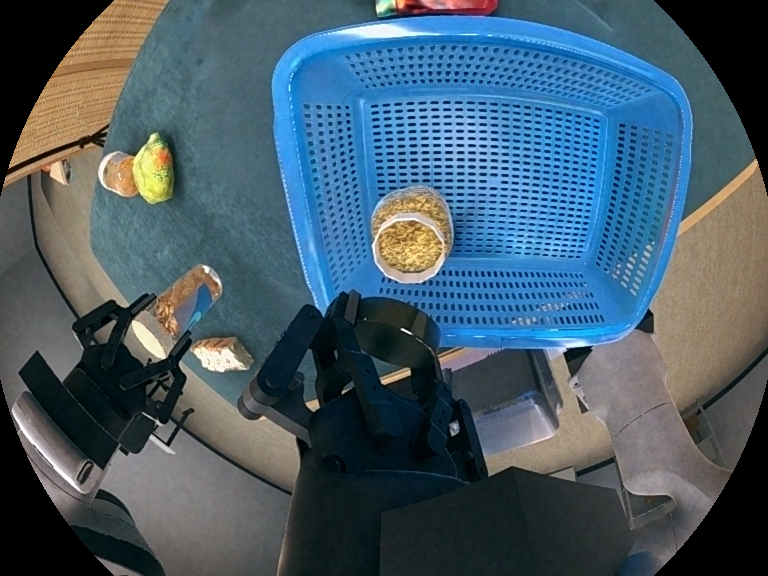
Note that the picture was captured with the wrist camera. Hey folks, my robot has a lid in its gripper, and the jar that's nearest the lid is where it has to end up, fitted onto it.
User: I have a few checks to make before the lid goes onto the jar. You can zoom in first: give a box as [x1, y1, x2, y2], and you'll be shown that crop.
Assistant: [260, 230, 510, 480]
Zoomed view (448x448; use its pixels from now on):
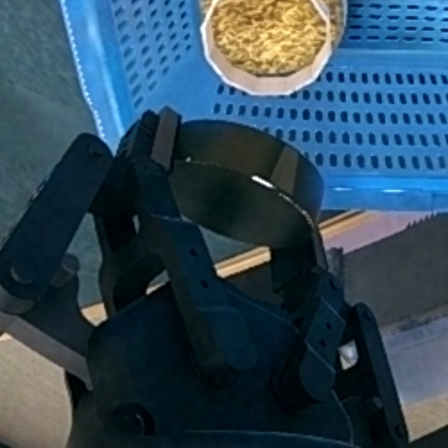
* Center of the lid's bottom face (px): (245, 170)
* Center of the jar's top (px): (266, 40)
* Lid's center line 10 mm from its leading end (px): (236, 192)
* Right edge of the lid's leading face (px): (324, 197)
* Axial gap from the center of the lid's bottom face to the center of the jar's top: 51 mm
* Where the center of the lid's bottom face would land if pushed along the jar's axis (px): (258, 99)
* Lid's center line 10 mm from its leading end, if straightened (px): (241, 187)
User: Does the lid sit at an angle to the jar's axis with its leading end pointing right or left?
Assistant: Right
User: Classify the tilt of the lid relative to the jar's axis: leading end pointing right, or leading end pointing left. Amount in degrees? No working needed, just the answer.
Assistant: 9° right
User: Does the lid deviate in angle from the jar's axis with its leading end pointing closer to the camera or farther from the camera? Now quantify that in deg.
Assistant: 22° closer
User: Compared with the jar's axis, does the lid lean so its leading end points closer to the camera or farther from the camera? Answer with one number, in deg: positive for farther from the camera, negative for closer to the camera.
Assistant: -22
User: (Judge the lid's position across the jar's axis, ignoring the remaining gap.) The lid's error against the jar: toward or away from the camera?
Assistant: Away
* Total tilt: 23°
